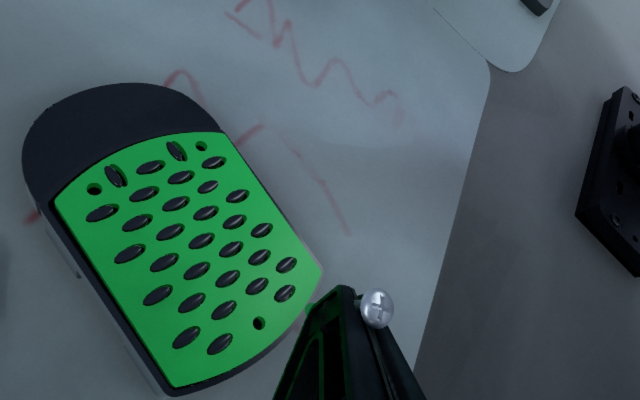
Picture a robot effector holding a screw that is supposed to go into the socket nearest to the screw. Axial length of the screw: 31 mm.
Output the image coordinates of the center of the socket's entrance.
[259, 323]
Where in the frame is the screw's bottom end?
[311, 310]
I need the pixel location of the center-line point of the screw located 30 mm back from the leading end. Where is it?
[378, 308]
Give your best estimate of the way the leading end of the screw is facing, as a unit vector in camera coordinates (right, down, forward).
[-0.46, 0.24, 0.85]
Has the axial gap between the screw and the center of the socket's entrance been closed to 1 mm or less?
No
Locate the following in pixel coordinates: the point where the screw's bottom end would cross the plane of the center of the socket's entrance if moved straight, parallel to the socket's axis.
[266, 329]
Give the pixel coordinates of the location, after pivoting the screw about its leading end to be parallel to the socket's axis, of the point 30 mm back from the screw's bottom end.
[376, 281]
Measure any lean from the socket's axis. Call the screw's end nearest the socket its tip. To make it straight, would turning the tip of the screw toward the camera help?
Yes
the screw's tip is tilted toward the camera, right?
no
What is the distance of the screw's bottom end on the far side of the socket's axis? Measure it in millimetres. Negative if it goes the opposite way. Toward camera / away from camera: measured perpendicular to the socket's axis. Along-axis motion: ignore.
2
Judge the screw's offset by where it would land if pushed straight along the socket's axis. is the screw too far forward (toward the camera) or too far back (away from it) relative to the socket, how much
too far back, 2 mm
